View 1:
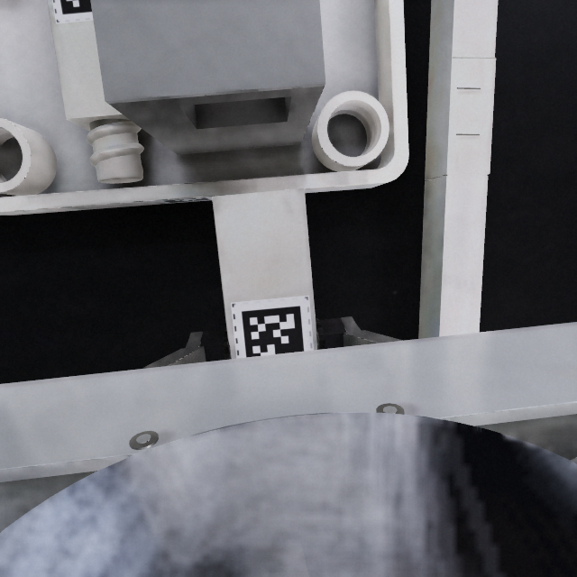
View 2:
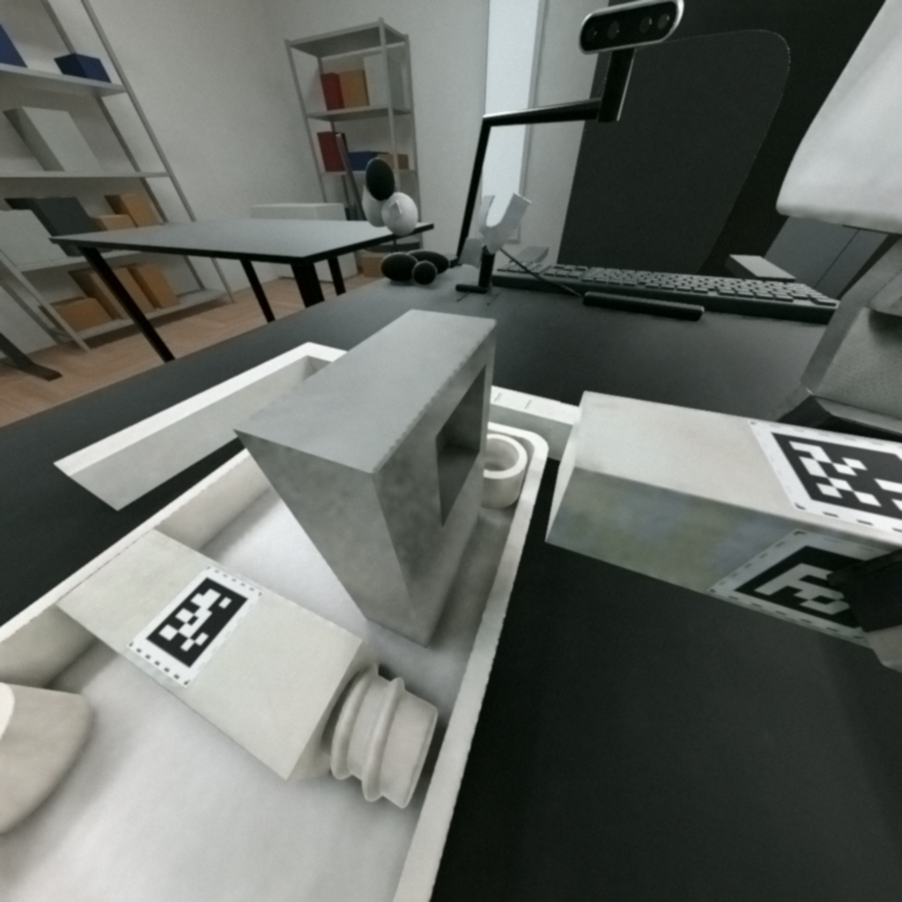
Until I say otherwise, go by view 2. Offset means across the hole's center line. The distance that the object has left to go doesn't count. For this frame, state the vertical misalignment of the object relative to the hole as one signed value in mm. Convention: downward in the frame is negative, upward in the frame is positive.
+1.5 mm
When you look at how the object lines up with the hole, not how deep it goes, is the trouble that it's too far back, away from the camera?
Yes
